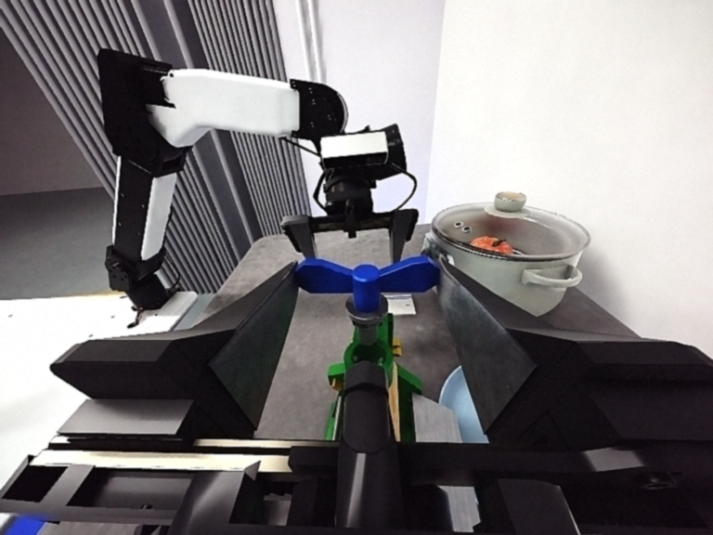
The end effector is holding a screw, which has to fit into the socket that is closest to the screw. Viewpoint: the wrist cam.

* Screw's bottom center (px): [367, 339]
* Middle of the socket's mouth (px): [368, 355]
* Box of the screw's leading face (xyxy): [358, 331, 377, 347]
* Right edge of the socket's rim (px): [385, 354]
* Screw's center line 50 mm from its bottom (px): [366, 275]
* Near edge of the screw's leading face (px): [368, 347]
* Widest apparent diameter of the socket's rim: 33 px
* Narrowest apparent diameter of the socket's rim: 29 px
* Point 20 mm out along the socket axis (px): [366, 333]
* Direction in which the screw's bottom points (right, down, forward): [0.04, 0.83, 0.56]
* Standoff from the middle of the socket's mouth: 3 mm
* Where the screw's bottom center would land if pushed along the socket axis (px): [367, 342]

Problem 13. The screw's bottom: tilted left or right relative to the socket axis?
Left

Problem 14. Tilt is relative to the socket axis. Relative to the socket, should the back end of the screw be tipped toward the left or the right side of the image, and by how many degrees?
Toward the left side, 1.6 degrees

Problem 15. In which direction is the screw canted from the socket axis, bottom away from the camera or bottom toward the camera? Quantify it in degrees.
Away, 0.8°

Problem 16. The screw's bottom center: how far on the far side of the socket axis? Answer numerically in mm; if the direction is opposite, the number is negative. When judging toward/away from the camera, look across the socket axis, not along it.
10

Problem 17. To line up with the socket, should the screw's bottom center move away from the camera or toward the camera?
Toward
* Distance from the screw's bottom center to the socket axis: 10 mm
